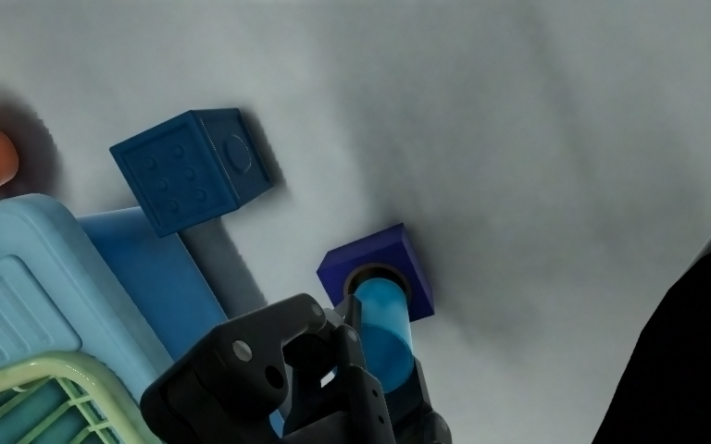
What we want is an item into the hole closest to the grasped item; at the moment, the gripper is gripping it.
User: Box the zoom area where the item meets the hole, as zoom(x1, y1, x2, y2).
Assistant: zoom(310, 230, 450, 370)
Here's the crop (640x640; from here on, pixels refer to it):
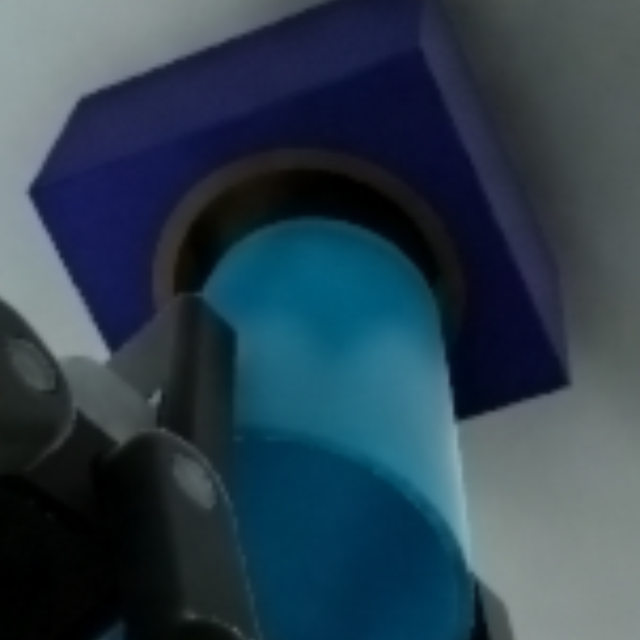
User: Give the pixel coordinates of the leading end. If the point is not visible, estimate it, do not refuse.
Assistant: x=319, y=320
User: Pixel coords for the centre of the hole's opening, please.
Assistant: x=306, y=292
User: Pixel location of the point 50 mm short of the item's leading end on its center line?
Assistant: x=275, y=576
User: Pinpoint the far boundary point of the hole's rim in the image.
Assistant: x=287, y=407
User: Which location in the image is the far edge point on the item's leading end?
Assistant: x=303, y=419
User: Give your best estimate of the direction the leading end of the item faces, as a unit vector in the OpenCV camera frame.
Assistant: [0.15, -0.33, 0.93]
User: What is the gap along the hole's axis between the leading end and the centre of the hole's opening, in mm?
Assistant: 0.8 mm
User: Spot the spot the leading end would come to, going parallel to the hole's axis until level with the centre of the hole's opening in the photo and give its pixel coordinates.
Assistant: x=320, y=317
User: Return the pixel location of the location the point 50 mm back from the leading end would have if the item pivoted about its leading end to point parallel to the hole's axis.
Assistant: x=281, y=563
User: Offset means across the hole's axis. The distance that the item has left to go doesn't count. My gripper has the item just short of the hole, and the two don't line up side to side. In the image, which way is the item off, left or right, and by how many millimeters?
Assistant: Right, 2.3 mm
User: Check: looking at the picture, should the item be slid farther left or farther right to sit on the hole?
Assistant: Farther left
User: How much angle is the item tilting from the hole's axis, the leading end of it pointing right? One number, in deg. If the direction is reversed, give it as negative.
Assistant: 0.4
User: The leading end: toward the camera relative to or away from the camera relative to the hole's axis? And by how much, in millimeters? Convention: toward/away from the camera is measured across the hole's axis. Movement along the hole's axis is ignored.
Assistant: Away, 3.2 mm
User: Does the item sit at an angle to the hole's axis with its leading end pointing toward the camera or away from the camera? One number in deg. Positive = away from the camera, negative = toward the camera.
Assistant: -1.9
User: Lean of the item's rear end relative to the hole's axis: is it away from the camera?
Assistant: Yes
